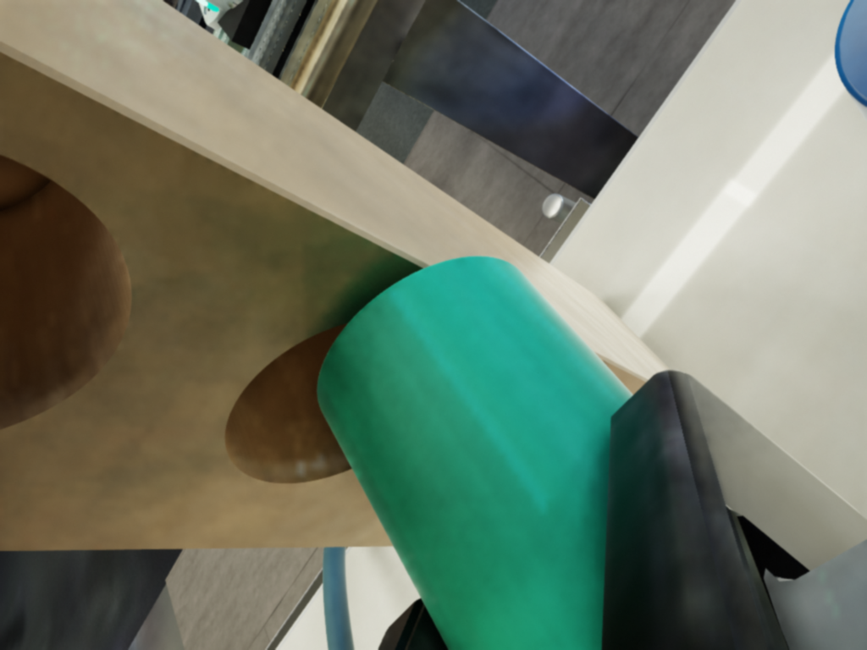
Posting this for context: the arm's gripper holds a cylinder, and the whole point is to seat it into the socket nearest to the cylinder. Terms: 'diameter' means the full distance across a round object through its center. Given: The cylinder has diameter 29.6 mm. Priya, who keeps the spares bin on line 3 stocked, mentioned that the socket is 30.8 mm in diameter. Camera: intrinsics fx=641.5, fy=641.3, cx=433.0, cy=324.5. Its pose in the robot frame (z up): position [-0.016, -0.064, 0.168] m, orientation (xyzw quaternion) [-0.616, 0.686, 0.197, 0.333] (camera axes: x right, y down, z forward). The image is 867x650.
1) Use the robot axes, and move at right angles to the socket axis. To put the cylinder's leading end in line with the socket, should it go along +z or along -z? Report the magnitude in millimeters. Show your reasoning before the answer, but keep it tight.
Move right ≈ -12.8 mm, along [0.51, -0.62, -0.60]
Move farther from the camera ≈ 5.8 mm, along [-0.38, 0.47, -0.80]
z: -12.8 × -0.6 + 5.8 × -0.8 = 3.0 mm
So: 3.0 mm +z

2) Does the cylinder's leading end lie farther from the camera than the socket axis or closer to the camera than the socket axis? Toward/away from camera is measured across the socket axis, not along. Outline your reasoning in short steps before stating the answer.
Leading end at (427, 348), socket at (344, 407)
Gap along the axis ≈ 2.9 mm
Pushed straight in, it lands at (416, 333)
Its miss has a component of 26.3 px closer to the camera
Scale that way ≈ 4.55 px/mm
Offset = 26.3 / 4.55 = 5.8 mm
So: Closer

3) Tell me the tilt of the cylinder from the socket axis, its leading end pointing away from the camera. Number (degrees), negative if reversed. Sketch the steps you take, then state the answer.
If it were straight, the cylinder would be seen about 55° from end-on
It's seen about 58° from end-on
Its tail end leans 58 - 55 = 3° farther from the camera, so its leading end points closer to the camera
So: -3

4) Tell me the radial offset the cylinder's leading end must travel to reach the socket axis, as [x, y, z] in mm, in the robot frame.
[-8.7, 10.6, 3.1]

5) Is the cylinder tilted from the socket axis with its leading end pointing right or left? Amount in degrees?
1° left

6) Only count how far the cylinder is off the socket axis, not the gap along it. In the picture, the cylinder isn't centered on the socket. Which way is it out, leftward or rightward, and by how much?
Rightward, 12.8 mm

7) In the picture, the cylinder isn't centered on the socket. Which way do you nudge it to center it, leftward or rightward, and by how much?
Leftward, 12.8 mm

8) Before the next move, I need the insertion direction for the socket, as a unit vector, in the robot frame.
[0.77, 0.63, 0.00]
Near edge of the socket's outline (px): (296, 344)
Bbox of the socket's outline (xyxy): [225, 318, 447, 483]
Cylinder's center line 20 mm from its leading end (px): (518, 478)
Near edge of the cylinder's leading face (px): (396, 278)
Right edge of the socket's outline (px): (444, 347)
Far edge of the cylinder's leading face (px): (449, 399)
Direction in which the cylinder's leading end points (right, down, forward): [-0.49, -0.67, 0.55]
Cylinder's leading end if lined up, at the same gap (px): (352, 423)
